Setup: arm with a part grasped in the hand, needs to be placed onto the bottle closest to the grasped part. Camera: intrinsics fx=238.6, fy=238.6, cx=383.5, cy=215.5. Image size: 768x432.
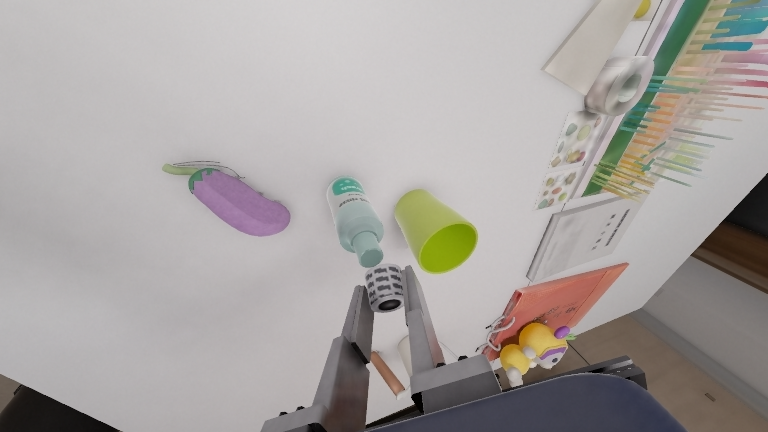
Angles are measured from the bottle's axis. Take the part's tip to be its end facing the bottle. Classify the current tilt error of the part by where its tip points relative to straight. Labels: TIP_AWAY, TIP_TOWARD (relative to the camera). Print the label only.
TIP_TOWARD

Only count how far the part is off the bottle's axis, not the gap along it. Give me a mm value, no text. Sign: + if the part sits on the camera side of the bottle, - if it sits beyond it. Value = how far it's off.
-2.0

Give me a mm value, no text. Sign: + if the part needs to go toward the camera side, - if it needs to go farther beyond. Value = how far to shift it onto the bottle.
2.0

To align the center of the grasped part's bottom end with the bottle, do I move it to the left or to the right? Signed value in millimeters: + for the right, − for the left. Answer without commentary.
-3.6

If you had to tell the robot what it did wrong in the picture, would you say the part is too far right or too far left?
I'd say it's too far right.

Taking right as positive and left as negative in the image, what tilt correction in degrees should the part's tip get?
-9°

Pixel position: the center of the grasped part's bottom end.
(383, 274)

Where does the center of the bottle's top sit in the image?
(371, 258)

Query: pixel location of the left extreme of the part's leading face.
(364, 279)

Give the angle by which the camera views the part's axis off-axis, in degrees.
59 deg

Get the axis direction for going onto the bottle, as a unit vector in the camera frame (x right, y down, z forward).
[-0.31, -0.53, 0.79]

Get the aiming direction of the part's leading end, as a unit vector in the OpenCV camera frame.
[-0.19, -0.70, 0.69]
